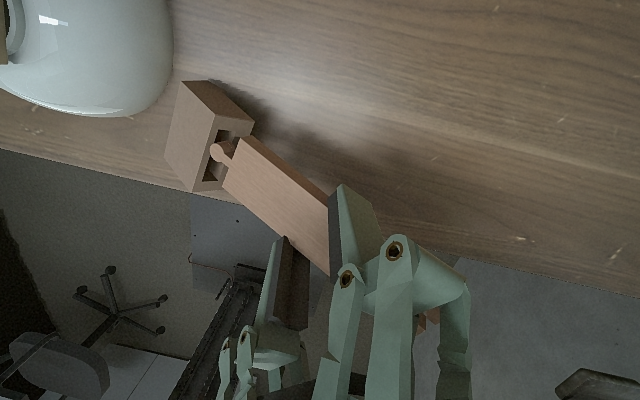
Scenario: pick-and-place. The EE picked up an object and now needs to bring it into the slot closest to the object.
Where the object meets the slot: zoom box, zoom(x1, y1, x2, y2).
zoom(130, 30, 390, 290)
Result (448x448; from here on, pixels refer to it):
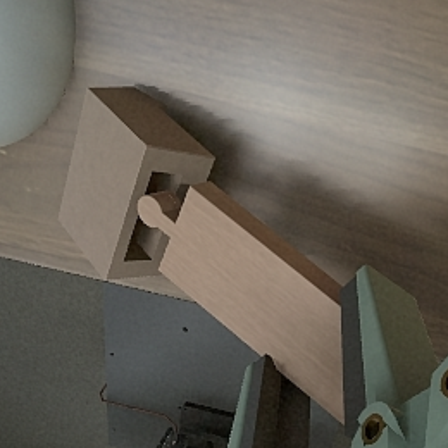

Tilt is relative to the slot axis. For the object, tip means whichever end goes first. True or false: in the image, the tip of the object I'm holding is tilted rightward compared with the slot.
False

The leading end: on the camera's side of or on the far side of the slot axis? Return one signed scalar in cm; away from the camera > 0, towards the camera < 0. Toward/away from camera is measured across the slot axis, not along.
-1.1

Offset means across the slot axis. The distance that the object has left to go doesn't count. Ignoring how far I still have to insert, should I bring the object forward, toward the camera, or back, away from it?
I should bring it back.

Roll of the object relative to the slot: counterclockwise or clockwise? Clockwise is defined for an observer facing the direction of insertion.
counterclockwise

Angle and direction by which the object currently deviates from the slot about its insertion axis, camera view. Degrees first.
5° counterclockwise

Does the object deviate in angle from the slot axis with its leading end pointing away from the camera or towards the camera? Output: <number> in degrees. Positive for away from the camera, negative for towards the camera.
-16

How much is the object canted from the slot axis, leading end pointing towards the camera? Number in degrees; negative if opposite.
+16

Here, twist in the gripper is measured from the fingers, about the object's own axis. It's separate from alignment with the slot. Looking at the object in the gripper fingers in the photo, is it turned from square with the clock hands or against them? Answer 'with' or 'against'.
against

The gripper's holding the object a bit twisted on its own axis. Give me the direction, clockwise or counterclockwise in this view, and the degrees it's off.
Counterclockwise, 2°

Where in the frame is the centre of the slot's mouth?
(152, 219)

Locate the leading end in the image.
(148, 199)

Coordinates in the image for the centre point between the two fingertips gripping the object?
(324, 335)

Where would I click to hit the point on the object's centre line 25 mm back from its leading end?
(199, 240)

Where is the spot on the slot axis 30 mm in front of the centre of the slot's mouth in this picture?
(194, 265)

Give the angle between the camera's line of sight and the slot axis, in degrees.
45

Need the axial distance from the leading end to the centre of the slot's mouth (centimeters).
0.3

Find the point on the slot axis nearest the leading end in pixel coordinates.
(155, 223)

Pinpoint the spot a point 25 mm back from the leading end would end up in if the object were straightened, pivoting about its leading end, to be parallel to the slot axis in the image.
(185, 238)

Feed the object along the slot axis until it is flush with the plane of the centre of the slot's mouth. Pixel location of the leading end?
(145, 195)

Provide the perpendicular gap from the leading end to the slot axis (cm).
1.2
